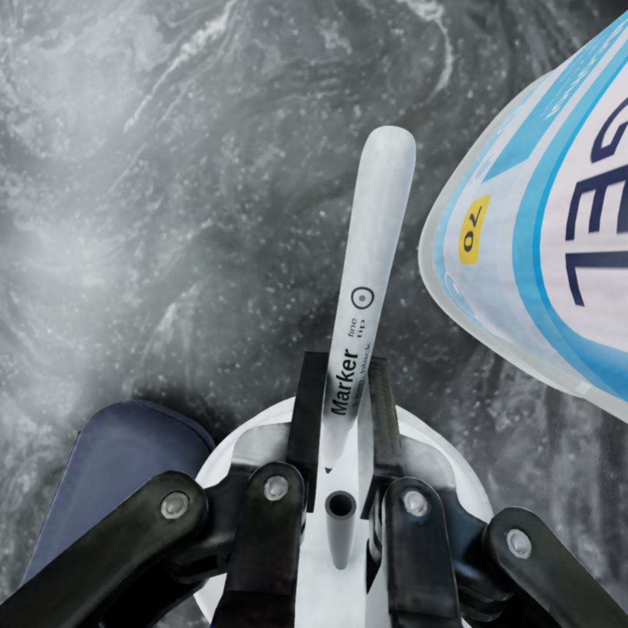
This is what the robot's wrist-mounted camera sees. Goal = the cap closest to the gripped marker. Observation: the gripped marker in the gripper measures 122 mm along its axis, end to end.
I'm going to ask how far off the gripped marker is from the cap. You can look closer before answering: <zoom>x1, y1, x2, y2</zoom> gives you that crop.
<zoom>260, 400, 400, 540</zoom>
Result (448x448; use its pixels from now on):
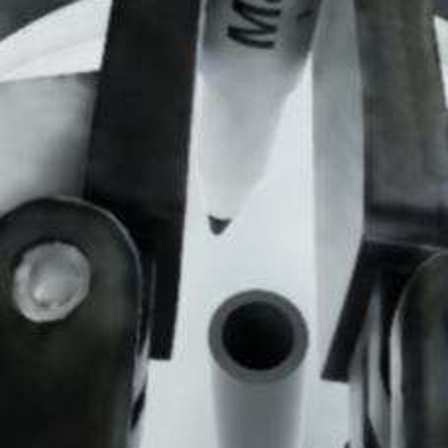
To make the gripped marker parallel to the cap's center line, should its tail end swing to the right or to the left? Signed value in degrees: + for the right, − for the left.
-6
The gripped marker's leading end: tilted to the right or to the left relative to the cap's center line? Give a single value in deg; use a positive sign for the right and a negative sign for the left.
-6
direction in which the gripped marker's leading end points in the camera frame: [-0.07, 0.74, 0.67]
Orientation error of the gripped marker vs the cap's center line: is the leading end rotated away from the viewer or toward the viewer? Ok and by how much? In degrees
away, 7 degrees
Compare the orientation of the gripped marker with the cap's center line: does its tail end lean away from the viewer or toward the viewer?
toward
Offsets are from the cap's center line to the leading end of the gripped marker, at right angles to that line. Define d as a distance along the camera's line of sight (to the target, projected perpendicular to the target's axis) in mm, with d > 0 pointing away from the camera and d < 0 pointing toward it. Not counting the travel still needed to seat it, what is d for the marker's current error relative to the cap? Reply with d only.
-3.4
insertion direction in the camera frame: [0.04, 0.82, 0.56]
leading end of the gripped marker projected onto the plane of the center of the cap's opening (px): (220, 360)
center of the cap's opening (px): (258, 335)
